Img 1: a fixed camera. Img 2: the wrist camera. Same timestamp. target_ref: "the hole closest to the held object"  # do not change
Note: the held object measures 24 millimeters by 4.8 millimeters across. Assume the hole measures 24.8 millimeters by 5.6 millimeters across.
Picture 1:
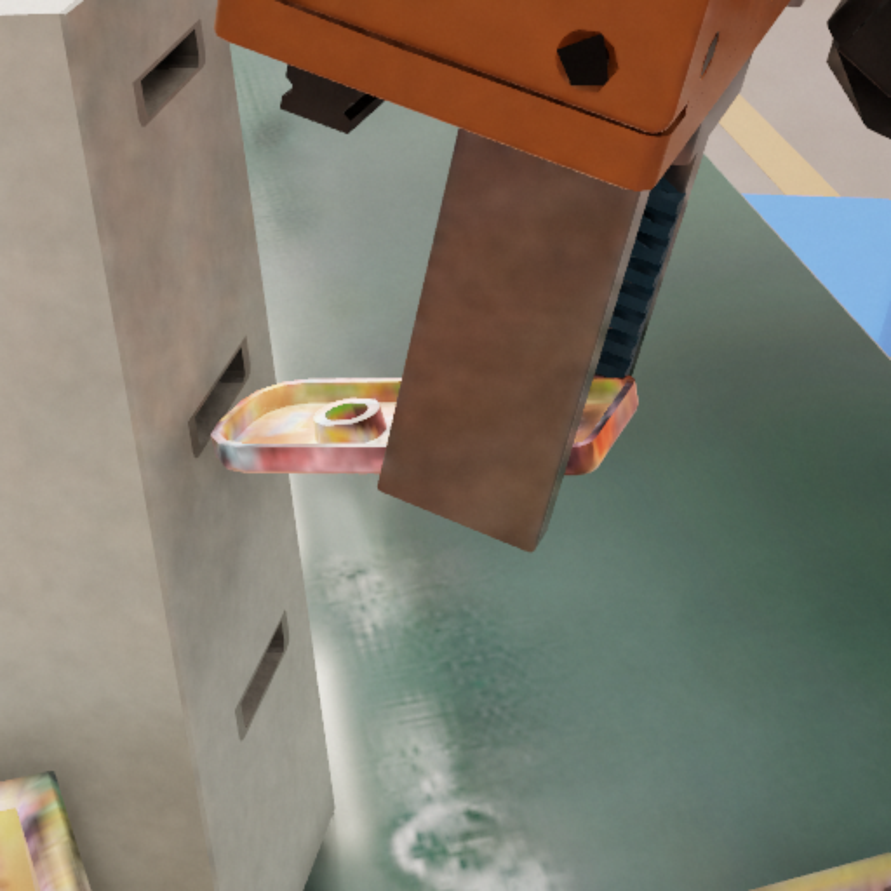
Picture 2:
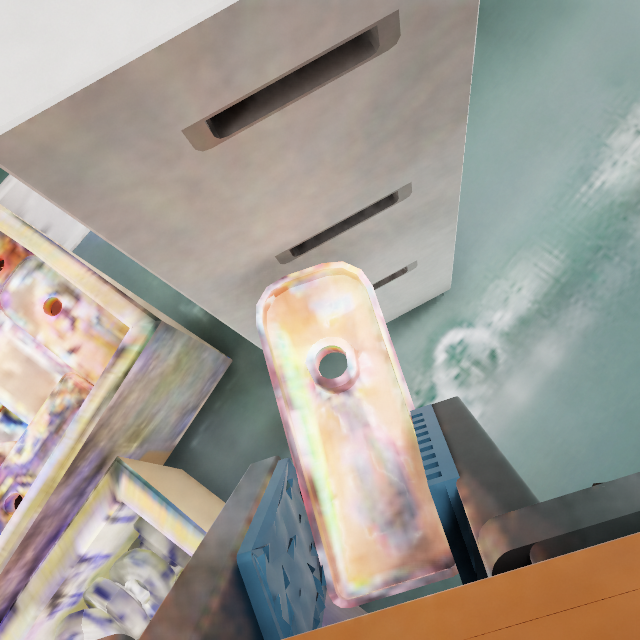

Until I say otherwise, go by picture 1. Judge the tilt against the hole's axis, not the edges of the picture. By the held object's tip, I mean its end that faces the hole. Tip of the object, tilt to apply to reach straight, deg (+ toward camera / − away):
12°

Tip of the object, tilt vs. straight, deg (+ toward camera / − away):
-12°

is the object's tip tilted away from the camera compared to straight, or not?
yes

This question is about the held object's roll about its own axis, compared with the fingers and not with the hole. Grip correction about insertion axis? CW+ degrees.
-3°

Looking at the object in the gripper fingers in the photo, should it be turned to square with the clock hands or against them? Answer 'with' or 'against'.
against

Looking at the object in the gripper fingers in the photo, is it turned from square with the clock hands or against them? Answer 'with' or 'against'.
with

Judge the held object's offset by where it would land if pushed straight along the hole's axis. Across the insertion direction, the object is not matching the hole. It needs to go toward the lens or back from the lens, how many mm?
Back from the lens, 10.9 mm.

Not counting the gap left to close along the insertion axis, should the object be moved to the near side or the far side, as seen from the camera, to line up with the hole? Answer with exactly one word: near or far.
far

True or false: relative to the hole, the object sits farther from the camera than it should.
False

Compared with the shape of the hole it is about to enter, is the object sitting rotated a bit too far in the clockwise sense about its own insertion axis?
Yes

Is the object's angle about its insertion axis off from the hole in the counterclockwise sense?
No.

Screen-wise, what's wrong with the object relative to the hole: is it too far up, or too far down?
It's too far down on the screen.
